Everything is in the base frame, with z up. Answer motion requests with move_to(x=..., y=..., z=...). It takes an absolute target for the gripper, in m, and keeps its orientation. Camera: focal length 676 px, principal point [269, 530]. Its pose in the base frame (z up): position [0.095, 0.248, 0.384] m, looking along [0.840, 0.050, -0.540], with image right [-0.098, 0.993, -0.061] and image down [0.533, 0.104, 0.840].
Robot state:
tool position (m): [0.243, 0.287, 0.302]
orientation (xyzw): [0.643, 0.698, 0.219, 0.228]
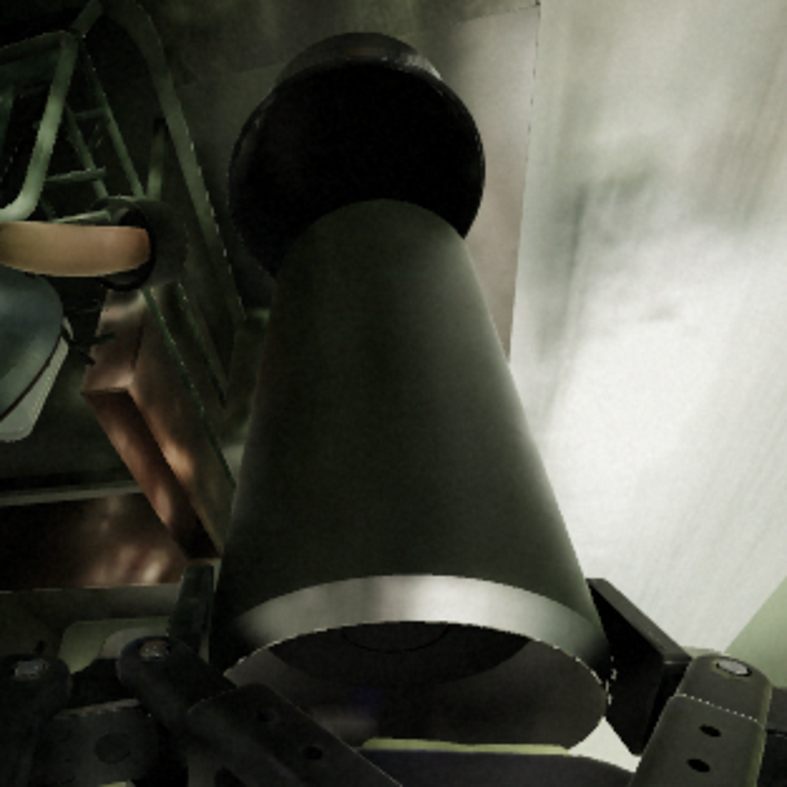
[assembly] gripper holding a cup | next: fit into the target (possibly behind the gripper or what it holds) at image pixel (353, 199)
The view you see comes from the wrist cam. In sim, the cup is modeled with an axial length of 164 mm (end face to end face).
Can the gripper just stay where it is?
move_to(x=0.243, y=0.287, z=0.302)
